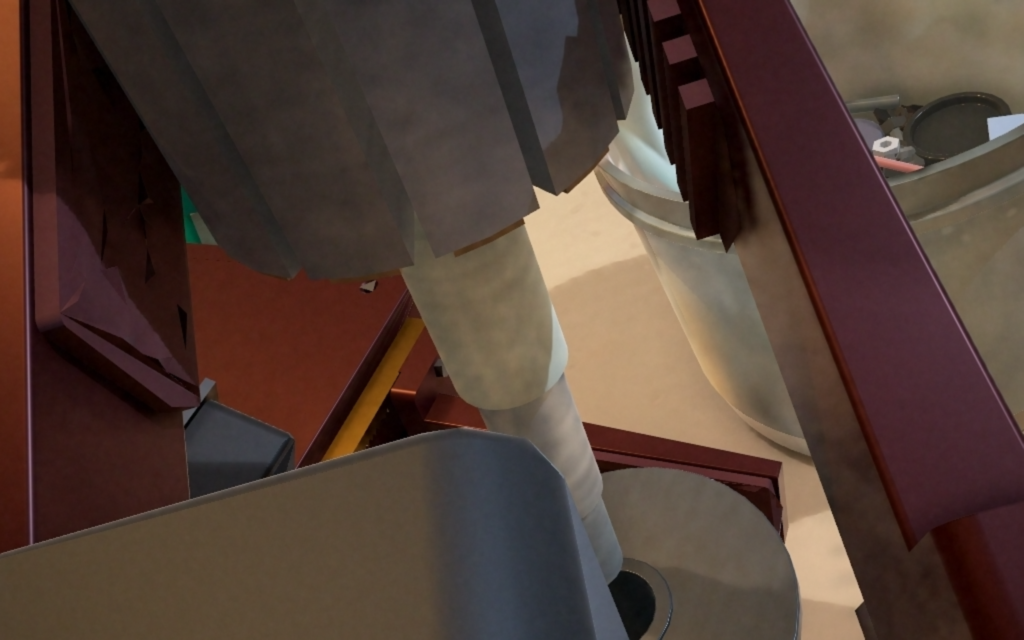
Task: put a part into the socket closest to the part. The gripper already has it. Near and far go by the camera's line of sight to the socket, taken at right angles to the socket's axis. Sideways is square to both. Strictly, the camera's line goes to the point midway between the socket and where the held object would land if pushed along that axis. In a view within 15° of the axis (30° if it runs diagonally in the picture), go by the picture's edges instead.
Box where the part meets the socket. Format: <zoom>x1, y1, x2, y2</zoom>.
<zoom>500, 400, 740, 640</zoom>
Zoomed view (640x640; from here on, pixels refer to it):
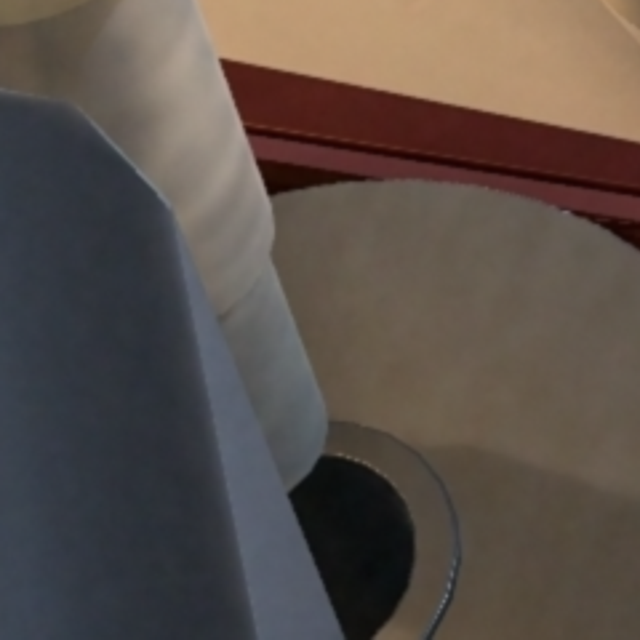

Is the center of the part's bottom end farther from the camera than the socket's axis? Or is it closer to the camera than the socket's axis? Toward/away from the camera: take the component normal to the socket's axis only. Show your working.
Bottom at (246, 442), socket at (294, 561)
Gap along the axis ≈ 2.5 mm
Pushed straight in, it lands at (260, 466)
Its miss has a component of 98.4 px farther from the camera
Scale that way ≈ 14.31 px/mm
Offset = 98.4 / 14.31 = 6.9 mm
Final answer: Farther

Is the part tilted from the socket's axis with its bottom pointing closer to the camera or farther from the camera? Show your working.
If it were straight, the part would be seen about 39° from end-on
It's seen about 36° from end-on
Its top leans 39 - 36 = 3° closer to the camera, so its bottom points farther from the camera
Final answer: Farther
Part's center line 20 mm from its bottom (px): (160, 231)
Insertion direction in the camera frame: [0.38, 0.71, 0.59]
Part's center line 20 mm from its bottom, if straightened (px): (123, 230)
